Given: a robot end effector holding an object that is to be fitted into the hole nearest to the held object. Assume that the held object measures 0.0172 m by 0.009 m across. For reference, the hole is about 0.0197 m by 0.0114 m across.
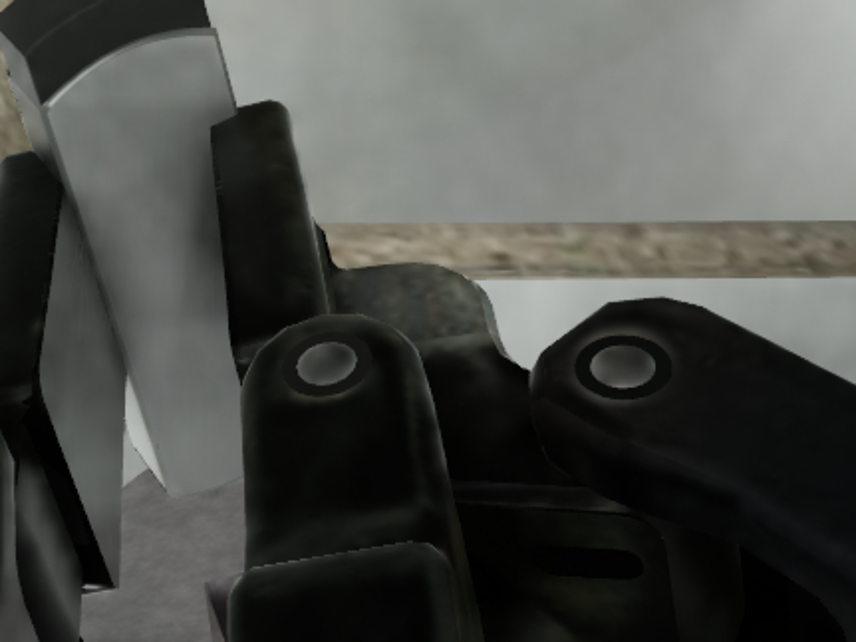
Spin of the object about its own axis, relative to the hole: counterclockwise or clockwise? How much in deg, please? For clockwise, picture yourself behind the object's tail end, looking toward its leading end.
counterclockwise, 20°
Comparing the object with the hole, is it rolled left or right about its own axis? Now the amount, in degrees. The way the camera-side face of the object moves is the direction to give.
right, 20°
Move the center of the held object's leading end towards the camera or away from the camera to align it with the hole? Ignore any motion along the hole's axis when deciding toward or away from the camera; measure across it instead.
away
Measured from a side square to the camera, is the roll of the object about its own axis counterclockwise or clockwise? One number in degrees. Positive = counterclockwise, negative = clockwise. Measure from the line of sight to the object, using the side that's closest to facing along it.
15
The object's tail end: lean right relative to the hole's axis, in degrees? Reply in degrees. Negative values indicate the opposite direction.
1
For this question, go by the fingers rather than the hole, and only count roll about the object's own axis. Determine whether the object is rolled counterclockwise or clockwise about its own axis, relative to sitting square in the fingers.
counterclockwise
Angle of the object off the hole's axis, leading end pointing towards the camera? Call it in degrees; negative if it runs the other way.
1
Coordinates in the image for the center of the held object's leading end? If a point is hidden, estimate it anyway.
[231, 450]
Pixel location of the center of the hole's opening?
[295, 599]
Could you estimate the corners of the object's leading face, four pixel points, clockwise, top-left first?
[148, 459], [274, 392], [316, 440], [185, 511]
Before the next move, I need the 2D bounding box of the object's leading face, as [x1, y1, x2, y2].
[148, 392, 316, 511]
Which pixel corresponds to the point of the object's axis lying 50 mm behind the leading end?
[105, 34]
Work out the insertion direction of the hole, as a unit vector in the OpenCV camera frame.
[0.25, 0.83, 0.51]
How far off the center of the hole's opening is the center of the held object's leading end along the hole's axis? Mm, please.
26 mm
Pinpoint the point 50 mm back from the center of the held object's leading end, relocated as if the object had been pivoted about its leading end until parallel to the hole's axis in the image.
[97, 39]
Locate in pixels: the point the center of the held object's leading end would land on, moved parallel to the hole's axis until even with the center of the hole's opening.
[286, 617]
